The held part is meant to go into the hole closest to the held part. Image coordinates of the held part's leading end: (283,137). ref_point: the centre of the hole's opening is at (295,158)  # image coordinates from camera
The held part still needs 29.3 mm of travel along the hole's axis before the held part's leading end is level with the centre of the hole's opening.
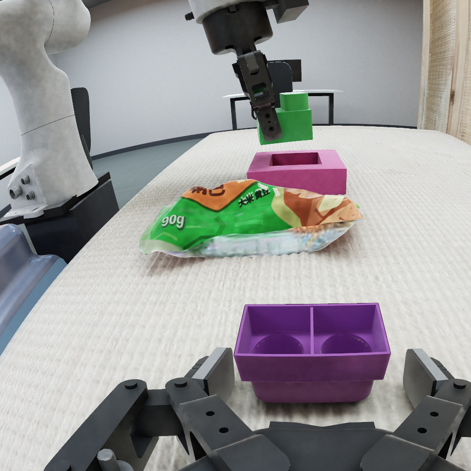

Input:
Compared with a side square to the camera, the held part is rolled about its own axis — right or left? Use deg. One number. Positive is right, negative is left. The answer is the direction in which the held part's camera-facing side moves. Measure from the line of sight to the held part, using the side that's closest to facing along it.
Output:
6
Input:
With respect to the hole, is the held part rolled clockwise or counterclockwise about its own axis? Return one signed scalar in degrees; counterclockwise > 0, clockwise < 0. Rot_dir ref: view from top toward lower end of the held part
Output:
8
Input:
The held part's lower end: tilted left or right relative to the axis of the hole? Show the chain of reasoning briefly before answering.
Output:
Lower end at (283,137)
50 mm back along its center line: (280,99)
If it were straight, that would be at (282,99)
The difference has a component of 1.5 px left
At about 0.82 px/mm, that's 1.5 / 0.82 = 1.8 mm
Its top leans asin(1.8 / 50) = 2° that way, so its lower end points right
So: right
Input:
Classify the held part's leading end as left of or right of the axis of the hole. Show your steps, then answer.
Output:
Lower end at (283,137), hole at (295,158)
Gap along the axis ≈ 29.3 mm
Pushed straight in, it lands at (284,159)
Its miss has a component of 10.5 px left
Scale that way ≈ 0.77 px/mm
Offset = 10.5 / 0.77 = 13.6 mm
So: left
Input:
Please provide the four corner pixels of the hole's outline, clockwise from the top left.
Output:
(271,154), (317,152), (322,164), (268,166)
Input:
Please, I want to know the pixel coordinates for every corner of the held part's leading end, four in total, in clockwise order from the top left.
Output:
(258,136), (303,131), (313,139), (260,145)
